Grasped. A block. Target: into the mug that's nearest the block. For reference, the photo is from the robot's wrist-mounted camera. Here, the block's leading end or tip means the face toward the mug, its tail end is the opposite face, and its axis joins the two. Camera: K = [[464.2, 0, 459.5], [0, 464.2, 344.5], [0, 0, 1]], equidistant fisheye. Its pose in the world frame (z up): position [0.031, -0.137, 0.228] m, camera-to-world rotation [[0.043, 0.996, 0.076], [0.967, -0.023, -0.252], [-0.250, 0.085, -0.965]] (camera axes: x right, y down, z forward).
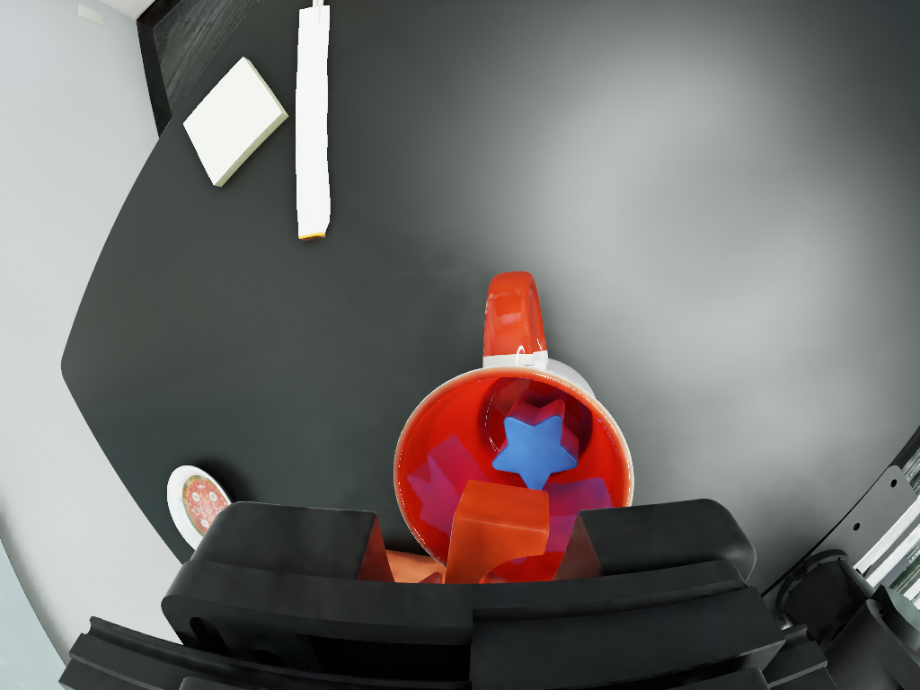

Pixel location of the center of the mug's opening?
(508, 489)
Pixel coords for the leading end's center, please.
(496, 553)
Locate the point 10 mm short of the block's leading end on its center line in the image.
(493, 568)
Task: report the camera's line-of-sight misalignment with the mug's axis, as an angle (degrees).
24
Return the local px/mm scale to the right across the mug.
2.7
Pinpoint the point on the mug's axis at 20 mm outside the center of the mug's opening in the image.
(499, 512)
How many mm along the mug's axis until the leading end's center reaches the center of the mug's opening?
2.0 mm
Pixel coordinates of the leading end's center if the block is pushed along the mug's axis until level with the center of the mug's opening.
(497, 551)
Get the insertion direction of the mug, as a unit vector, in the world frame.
[0.00, 0.00, -1.00]
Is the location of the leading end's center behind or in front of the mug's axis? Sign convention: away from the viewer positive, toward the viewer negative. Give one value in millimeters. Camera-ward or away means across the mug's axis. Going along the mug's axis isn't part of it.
26.5
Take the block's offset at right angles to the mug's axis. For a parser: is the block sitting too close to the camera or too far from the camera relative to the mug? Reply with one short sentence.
It is too far from the camera.
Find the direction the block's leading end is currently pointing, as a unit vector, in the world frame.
[-0.03, -0.08, -1.00]
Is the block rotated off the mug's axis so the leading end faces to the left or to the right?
left
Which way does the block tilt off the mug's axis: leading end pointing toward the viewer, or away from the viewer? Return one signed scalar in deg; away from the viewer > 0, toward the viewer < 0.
0
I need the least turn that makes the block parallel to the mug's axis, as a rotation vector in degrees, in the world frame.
[5, -2, 0]
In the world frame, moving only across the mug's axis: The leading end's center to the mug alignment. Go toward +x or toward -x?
-x
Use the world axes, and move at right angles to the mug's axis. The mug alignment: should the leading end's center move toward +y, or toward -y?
+y
